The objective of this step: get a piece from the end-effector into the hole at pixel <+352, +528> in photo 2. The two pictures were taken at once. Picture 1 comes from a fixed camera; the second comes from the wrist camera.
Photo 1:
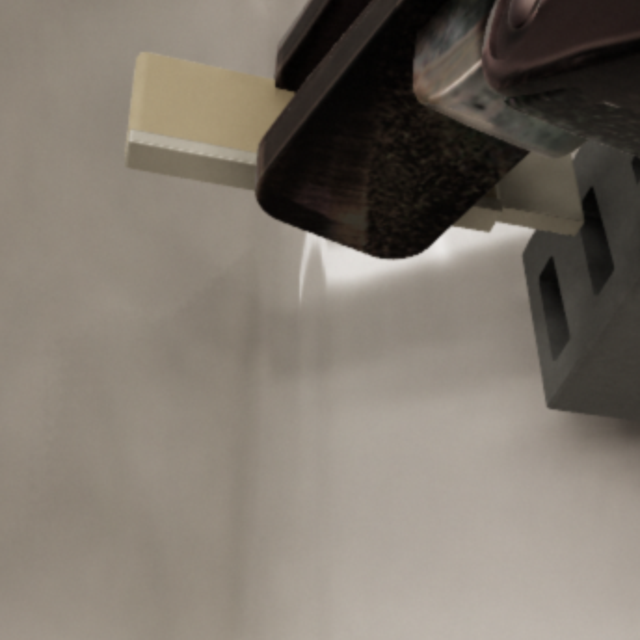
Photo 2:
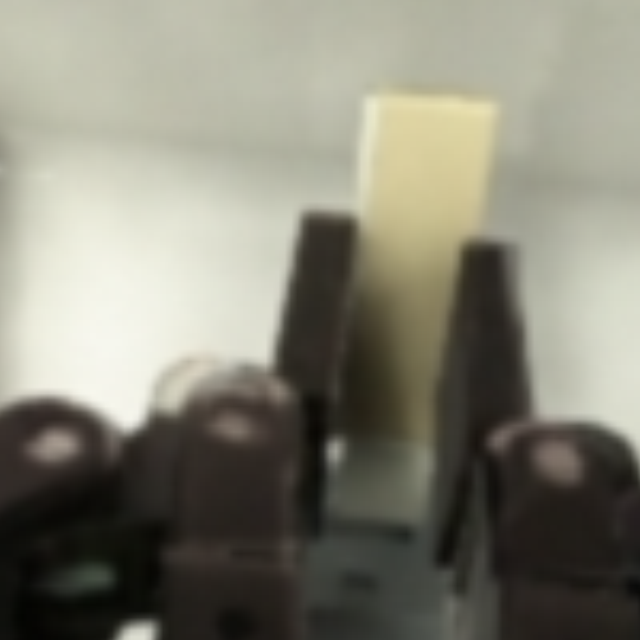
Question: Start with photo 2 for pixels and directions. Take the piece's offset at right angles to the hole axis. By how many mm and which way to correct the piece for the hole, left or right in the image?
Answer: 3.4 mm left

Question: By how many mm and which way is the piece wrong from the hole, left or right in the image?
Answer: 3.4 mm right

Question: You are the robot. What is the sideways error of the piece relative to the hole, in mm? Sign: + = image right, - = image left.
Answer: +3.4 mm

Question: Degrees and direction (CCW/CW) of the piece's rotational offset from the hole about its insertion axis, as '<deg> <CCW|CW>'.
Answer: 4 CW

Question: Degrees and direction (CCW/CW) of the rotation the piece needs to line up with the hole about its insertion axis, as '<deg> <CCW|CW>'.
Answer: 4 CCW

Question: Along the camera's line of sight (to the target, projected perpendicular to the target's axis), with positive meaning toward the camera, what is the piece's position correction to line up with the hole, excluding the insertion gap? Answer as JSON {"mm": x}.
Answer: {"mm": -4.0}

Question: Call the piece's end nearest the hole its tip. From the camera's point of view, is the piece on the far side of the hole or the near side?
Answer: The near side

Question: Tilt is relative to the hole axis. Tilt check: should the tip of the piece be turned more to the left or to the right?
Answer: left
